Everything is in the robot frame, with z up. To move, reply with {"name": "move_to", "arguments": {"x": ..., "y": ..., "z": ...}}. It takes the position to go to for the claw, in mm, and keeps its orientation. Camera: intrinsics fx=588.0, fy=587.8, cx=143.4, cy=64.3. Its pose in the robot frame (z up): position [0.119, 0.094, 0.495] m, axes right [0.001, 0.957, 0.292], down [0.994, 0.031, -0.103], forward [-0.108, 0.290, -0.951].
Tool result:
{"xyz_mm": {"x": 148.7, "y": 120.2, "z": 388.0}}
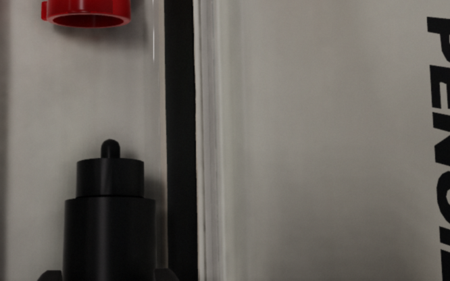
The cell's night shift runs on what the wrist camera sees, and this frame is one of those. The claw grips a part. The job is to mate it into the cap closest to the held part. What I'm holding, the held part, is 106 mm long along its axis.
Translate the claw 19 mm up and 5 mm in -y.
{"name": "move_to", "arguments": {"x": 148.7, "y": 115.2, "z": 407.0}}
